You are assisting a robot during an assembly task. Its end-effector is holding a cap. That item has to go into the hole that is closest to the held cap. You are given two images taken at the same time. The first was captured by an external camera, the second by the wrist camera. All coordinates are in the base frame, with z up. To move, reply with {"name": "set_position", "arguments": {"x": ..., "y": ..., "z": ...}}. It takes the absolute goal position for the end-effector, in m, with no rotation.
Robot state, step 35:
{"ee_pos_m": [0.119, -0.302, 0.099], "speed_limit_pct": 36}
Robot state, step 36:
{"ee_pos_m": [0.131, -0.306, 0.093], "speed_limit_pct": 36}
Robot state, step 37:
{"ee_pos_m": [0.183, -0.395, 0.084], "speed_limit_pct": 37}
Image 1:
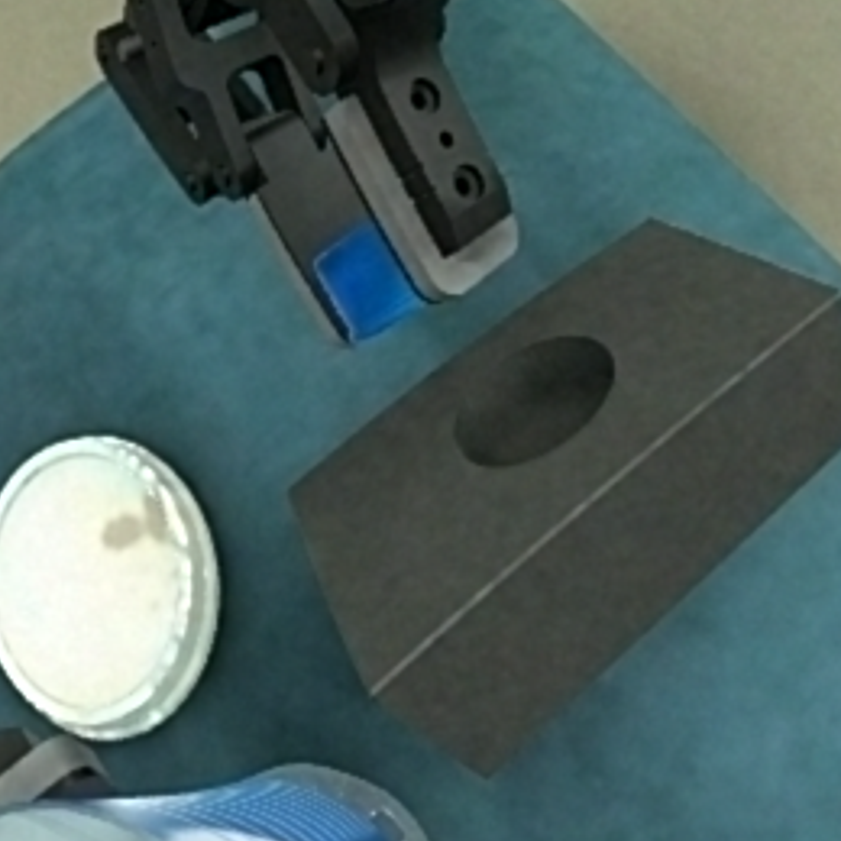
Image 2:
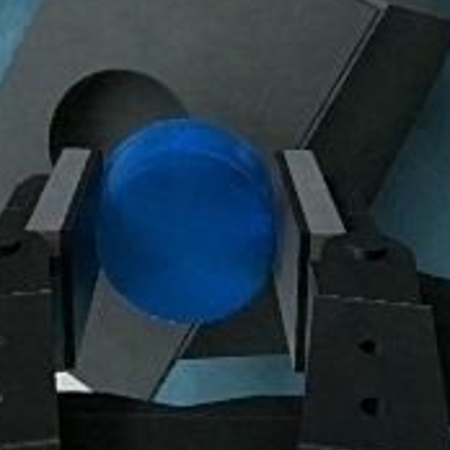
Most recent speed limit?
37%

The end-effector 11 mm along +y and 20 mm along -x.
{"name": "set_position", "arguments": {"x": 0.163, "y": -0.384, "z": 0.084}}

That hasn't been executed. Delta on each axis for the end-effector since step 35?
[0.064, -0.093, -0.015]
